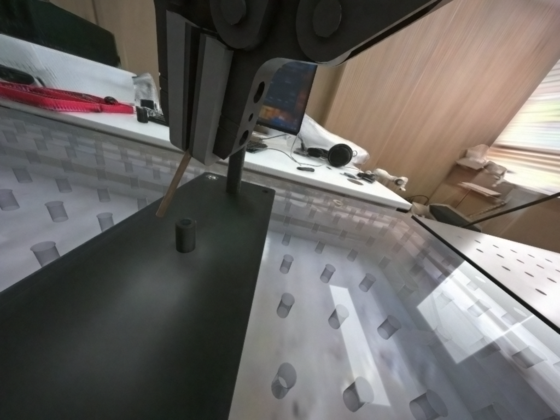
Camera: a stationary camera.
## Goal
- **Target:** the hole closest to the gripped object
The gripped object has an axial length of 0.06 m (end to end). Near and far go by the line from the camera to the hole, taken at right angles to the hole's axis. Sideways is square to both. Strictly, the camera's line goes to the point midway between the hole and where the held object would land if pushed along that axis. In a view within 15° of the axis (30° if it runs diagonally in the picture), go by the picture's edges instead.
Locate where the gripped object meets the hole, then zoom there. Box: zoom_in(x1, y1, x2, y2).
zoom_in(110, 140, 230, 260)
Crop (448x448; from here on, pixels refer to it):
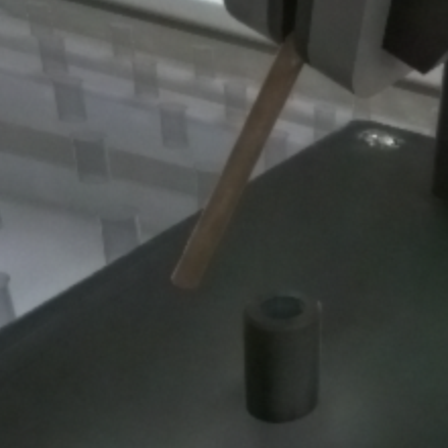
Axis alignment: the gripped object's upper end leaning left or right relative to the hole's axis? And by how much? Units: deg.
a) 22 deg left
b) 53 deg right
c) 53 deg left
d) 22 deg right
d
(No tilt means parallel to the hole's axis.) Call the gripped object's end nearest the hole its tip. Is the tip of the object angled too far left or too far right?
Too far left
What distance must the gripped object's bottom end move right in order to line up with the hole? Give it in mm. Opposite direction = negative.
9
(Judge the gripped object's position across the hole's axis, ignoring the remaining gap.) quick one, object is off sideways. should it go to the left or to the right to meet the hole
to the right
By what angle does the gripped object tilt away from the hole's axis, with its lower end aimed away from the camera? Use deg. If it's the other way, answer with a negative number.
-3
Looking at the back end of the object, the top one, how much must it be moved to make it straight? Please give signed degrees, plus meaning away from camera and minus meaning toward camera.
-3°
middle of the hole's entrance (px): x=283, y=307
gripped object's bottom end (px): x=183, y=283
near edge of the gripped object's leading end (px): x=183, y=289
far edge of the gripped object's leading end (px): x=183, y=277
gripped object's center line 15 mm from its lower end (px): x=240, y=165
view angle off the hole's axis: 55 deg
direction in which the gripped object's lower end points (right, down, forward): [-0.53, 0.83, 0.19]
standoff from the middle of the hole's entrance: 2 mm
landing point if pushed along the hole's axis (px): x=184, y=295
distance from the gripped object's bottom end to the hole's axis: 10 mm
